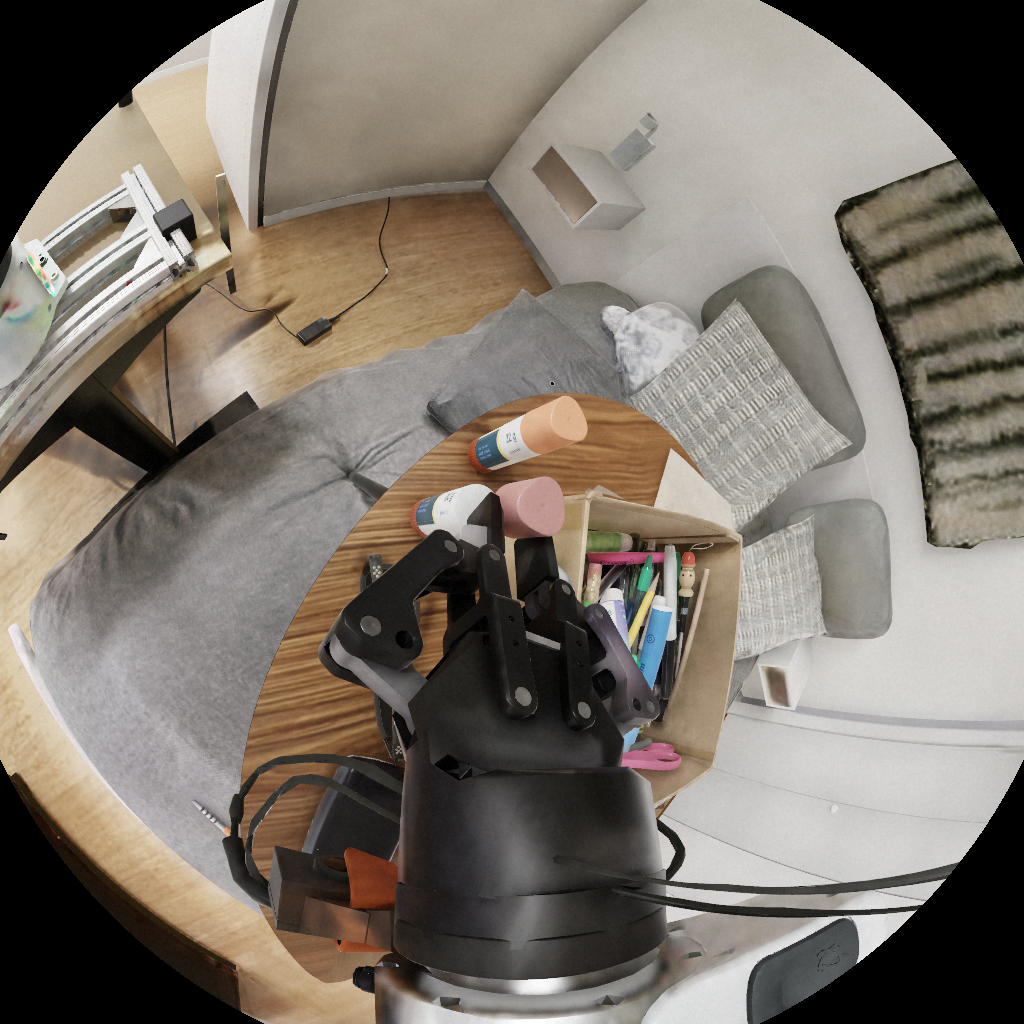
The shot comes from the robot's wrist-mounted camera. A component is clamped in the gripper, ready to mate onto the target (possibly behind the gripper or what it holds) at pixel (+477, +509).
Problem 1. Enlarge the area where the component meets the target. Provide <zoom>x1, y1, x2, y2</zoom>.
<zoom>420, 450, 550, 580</zoom>
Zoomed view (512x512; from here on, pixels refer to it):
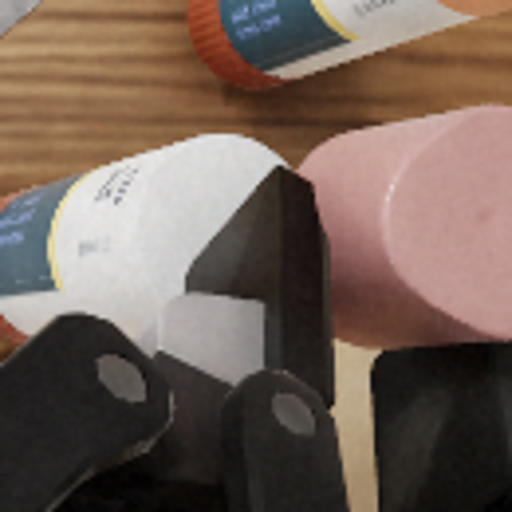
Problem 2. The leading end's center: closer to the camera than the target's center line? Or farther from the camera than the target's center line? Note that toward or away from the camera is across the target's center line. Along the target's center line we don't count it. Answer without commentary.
farther
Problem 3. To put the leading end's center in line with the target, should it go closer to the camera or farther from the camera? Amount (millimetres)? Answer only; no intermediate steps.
closer, 10.5 mm
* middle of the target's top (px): (228, 234)
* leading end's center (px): (374, 239)
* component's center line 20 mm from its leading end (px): (466, 225)
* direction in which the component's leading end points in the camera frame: [-0.52, 0.08, 0.85]
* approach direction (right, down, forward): [-0.53, 0.07, 0.85]
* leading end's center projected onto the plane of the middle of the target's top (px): (300, 249)
